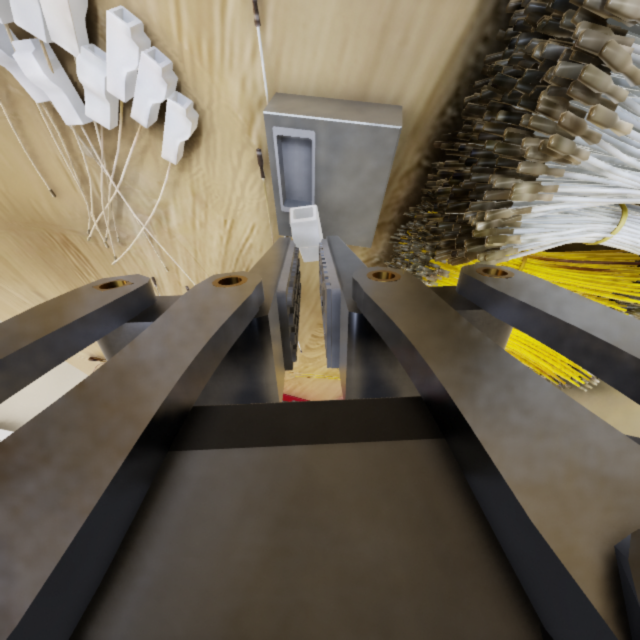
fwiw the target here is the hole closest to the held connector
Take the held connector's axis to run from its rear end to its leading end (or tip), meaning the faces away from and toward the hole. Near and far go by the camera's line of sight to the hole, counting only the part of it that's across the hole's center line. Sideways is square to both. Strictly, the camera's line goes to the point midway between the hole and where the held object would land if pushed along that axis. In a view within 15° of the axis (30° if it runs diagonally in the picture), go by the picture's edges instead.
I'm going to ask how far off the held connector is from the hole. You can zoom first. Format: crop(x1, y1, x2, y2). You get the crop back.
crop(240, 100, 440, 300)
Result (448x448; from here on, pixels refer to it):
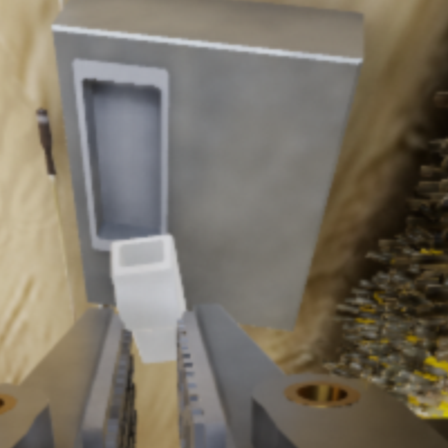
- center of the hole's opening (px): (125, 171)
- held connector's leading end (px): (155, 290)
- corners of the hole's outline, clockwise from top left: (81, 77), (161, 87), (160, 247), (96, 238)
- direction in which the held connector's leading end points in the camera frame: [-0.04, -0.94, 0.33]
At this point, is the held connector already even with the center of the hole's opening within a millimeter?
no
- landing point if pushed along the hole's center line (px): (179, 208)
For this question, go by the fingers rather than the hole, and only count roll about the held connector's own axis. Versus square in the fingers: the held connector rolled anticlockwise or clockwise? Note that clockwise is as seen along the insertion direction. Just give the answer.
anticlockwise
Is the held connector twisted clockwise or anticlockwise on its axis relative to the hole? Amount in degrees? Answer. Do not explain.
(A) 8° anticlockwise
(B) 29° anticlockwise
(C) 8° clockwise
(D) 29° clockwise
A
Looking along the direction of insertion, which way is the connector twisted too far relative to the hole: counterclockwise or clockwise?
counterclockwise
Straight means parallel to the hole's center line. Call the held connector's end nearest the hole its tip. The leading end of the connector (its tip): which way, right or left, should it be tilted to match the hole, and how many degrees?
Right, 16°
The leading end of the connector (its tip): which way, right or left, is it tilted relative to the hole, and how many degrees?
Left, 16°
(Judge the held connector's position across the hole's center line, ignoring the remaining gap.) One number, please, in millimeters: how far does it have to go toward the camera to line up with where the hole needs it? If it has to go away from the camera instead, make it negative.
+2 mm
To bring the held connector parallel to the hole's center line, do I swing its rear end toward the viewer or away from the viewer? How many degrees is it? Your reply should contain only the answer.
toward, 9°
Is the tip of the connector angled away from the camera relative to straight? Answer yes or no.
no
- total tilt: 18°
